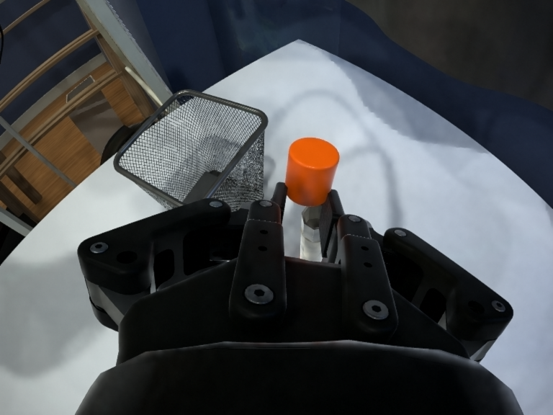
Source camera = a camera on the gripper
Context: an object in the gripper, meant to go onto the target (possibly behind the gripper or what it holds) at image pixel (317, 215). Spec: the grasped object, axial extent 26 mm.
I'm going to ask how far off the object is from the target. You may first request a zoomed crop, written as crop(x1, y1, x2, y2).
crop(240, 120, 380, 260)
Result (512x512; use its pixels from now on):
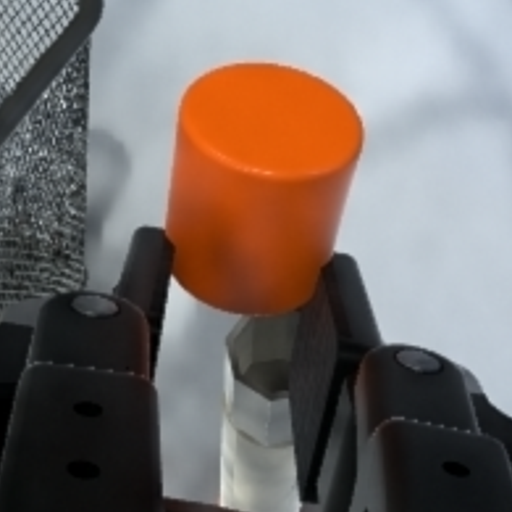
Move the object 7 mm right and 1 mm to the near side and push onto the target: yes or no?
No. Tilt the object's rear end 6° left and 15° to the near side, pivoting on its lower end. Then make that move, and push it straight on.
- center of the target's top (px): (281, 348)
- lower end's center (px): (245, 257)
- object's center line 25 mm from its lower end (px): (271, 121)
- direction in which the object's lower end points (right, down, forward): [-0.06, 0.66, 0.75]
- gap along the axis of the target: 27 mm
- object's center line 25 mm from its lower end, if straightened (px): (247, 154)
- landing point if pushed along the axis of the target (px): (242, 340)
